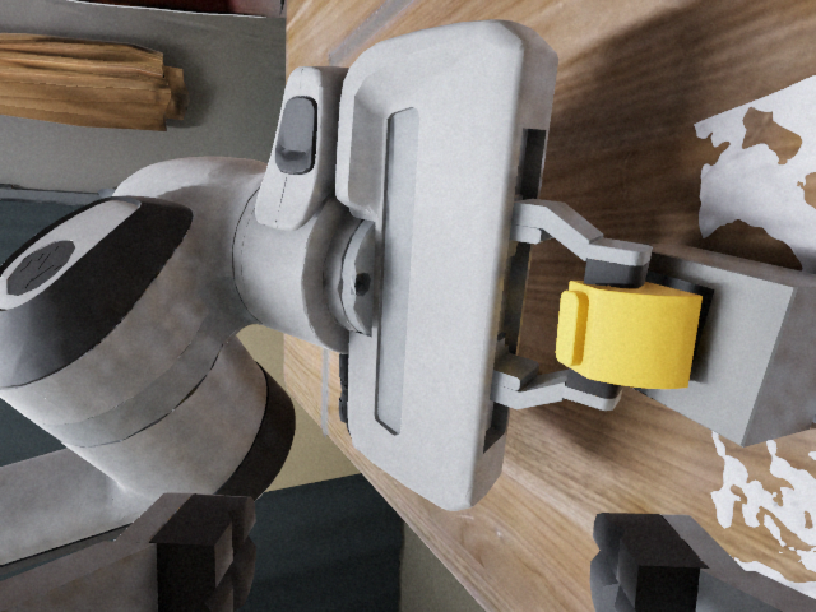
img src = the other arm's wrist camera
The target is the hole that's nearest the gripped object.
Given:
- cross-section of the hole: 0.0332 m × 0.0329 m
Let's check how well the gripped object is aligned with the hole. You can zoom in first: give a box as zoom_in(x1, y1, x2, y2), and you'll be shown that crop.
zoom_in(540, 210, 780, 450)
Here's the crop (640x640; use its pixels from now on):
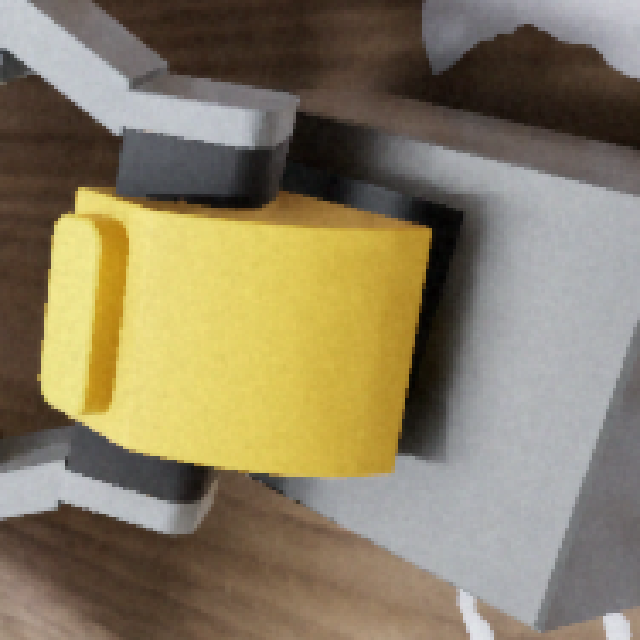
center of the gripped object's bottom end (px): [320, 319]
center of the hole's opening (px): [316, 294]
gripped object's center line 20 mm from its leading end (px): [193, 327]
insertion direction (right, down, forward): [0.89, -0.03, 0.46]
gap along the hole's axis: 4.0 mm
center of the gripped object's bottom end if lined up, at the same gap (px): [297, 296]
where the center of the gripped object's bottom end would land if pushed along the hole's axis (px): [340, 318]
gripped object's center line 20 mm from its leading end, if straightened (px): [217, 328]

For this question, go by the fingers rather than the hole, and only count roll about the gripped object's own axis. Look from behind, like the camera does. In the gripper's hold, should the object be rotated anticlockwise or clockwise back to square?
It should be rotated clockwise by 6 degrees.

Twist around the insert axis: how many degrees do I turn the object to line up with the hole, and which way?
5°, clockwise

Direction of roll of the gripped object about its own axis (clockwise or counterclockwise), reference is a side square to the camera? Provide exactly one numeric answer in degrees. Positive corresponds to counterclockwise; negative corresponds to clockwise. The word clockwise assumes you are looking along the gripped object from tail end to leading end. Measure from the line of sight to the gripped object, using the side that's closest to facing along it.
-18

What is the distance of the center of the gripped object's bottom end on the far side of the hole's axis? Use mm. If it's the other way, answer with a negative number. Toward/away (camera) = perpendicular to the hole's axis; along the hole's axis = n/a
-3.2

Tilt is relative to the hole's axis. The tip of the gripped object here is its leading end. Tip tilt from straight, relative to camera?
12° toward the camera.

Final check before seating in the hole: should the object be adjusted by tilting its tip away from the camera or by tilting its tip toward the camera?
It should be adjusted by tilting its tip 12° away from the camera.
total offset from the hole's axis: 4.7 mm
